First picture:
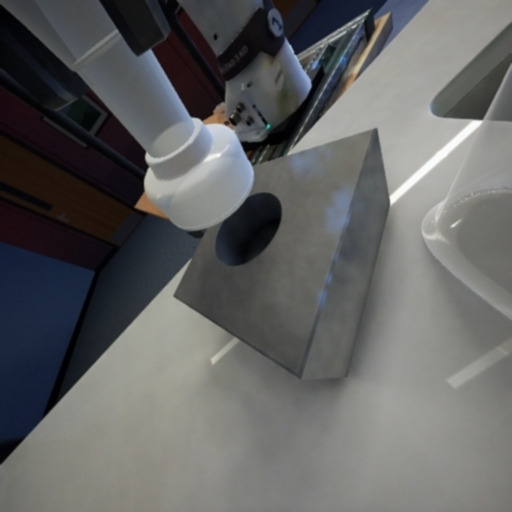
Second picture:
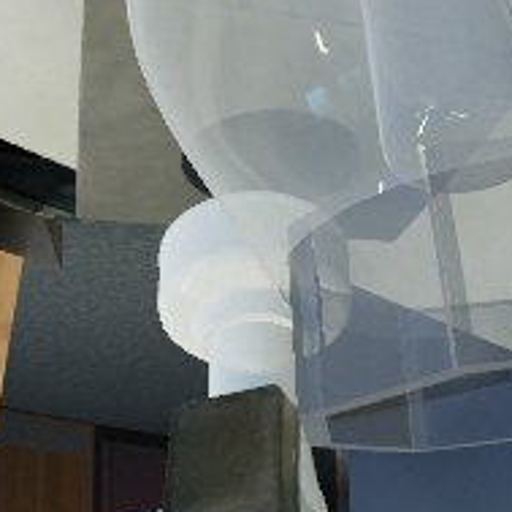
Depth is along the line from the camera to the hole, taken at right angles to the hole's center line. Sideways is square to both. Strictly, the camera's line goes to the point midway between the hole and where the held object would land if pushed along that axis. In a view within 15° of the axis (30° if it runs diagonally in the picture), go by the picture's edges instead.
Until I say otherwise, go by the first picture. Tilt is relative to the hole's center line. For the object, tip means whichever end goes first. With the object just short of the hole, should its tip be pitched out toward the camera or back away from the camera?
Out toward the camera

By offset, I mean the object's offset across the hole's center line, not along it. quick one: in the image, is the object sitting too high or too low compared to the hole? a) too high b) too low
a

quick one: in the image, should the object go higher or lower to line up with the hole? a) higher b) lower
b

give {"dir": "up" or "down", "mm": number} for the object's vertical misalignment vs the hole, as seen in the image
{"dir": "up", "mm": 2.3}

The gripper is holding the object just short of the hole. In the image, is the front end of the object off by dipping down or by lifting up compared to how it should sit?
down

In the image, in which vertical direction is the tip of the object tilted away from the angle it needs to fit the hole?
Down

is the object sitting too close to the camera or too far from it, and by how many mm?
too far from the camera, 5.1 mm

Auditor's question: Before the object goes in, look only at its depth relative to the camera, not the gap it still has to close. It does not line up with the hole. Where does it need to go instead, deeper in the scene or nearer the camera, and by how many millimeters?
Nearer the camera, 5.1 mm

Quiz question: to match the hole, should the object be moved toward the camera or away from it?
Toward it
